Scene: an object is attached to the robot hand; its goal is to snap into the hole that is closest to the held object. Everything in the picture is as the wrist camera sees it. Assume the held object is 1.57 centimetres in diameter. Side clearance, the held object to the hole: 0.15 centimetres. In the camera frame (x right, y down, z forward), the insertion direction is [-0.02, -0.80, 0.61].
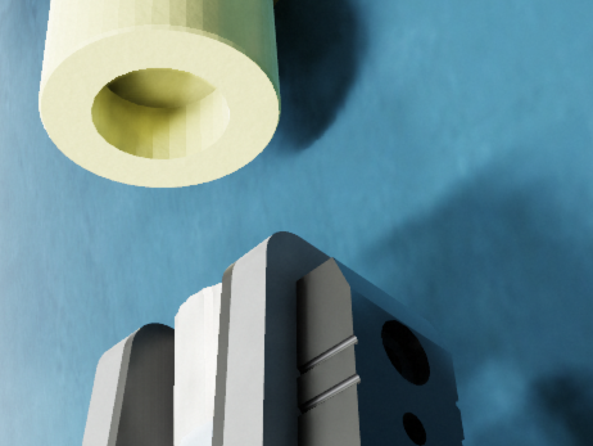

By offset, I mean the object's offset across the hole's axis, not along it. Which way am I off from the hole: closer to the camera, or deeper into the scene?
Closer to the camera.

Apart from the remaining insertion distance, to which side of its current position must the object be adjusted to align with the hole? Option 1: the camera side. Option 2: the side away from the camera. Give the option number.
2

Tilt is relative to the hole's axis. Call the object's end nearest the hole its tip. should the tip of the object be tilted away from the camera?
no

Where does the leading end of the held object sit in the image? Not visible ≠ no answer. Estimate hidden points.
(243,320)

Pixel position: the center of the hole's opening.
(160,116)

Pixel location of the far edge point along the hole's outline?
(162,159)

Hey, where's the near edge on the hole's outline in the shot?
(157,67)

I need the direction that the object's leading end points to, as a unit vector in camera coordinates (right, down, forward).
[-0.03, -0.73, 0.68]

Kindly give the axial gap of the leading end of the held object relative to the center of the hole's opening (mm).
33.3 mm

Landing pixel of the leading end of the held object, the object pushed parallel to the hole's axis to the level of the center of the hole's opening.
(235,101)
